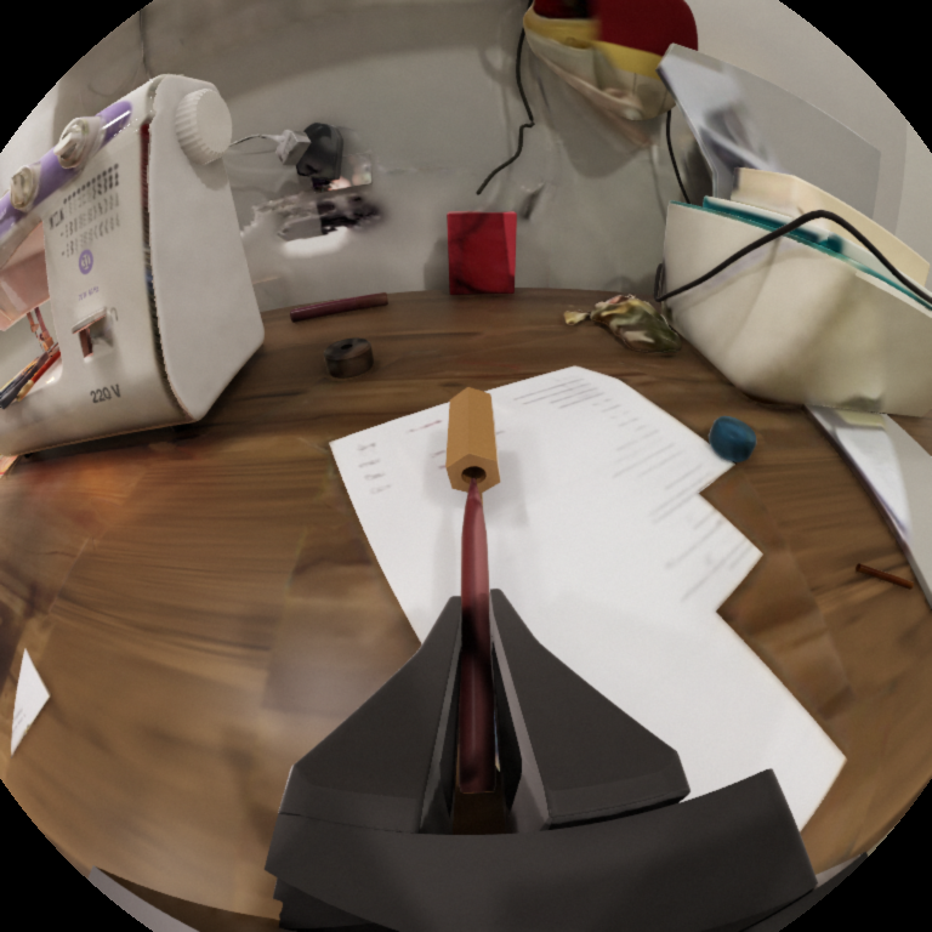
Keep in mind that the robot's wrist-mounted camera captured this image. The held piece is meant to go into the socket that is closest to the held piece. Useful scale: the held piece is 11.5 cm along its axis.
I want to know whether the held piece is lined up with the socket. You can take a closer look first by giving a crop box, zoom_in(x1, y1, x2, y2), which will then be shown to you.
zoom_in(420, 410, 550, 540)
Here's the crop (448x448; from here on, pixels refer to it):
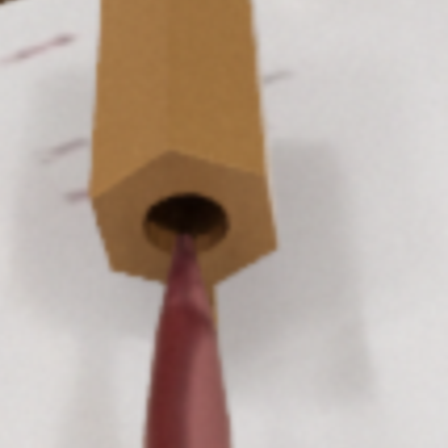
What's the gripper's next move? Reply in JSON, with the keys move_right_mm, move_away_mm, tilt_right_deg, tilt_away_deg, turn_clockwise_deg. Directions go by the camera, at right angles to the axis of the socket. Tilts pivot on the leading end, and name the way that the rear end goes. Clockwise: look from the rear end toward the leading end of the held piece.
{"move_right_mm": 0.2, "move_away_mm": 0.3, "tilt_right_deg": 0, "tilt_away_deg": 0, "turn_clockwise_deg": 0}
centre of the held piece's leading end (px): [183, 236]
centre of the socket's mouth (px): [185, 225]
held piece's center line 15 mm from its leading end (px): [185, 329]
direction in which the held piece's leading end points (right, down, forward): [0.00, -0.67, 0.74]
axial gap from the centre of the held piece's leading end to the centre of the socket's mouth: 2 mm
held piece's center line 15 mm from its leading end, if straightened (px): [185, 329]
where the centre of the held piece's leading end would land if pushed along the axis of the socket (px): [183, 223]
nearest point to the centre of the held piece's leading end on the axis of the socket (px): [186, 237]
